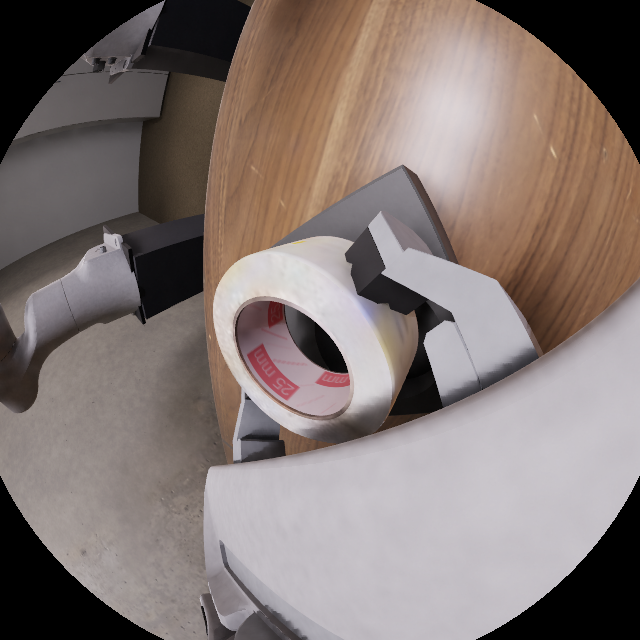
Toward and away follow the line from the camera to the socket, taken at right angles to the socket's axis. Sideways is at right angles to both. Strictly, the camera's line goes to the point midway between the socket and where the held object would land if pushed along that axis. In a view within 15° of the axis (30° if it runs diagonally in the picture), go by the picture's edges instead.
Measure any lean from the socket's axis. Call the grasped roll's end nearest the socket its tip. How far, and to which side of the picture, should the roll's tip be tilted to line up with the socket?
2° to the left
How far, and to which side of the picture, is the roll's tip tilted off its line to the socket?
2° to the right
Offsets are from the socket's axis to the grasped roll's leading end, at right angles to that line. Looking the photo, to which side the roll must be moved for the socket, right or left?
Right
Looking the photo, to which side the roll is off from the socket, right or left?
Left
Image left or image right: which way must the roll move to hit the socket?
Image right
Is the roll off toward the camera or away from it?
toward
